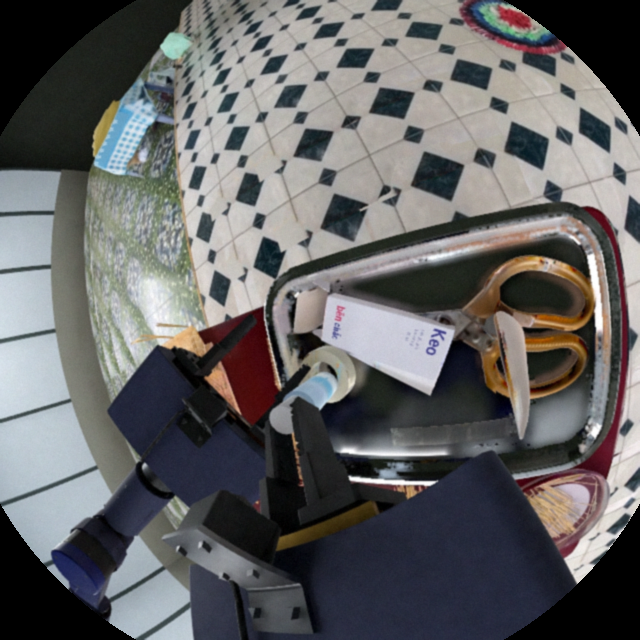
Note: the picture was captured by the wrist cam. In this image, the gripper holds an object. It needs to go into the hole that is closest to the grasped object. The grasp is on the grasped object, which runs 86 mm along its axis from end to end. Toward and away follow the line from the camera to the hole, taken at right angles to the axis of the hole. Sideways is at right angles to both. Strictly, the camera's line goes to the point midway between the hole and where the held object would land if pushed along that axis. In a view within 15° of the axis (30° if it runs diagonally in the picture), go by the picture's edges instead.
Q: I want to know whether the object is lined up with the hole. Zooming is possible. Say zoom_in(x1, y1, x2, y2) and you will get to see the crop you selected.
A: zoom_in(260, 340, 380, 460)
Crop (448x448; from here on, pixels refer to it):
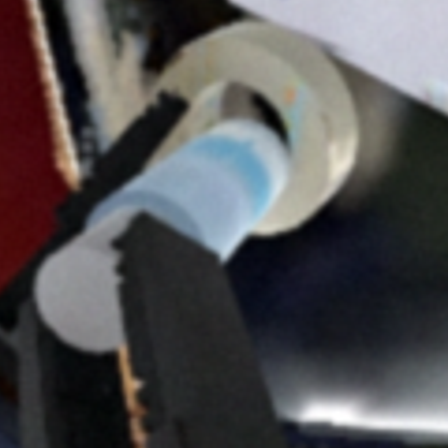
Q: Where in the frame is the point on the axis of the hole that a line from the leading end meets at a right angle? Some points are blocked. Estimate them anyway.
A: (226,146)
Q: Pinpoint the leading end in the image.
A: (242,163)
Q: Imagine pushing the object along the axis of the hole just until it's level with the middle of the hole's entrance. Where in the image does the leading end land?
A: (253,155)
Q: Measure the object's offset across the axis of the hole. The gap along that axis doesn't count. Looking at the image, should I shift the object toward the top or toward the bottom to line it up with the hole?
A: Shift it toward the top of the image.
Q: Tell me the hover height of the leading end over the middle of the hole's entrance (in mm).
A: 5.5
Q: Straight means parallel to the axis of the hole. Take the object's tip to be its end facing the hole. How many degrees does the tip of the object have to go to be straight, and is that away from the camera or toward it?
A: 15.2°, toward the camera
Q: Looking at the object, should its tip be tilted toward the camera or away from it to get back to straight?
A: toward
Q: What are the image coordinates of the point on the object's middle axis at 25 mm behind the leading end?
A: (210,192)
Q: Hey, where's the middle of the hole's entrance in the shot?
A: (237,138)
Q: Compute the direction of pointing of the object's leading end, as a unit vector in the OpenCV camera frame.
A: [0.27, 0.00, 0.96]
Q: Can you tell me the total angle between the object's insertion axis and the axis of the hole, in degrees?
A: 15.3
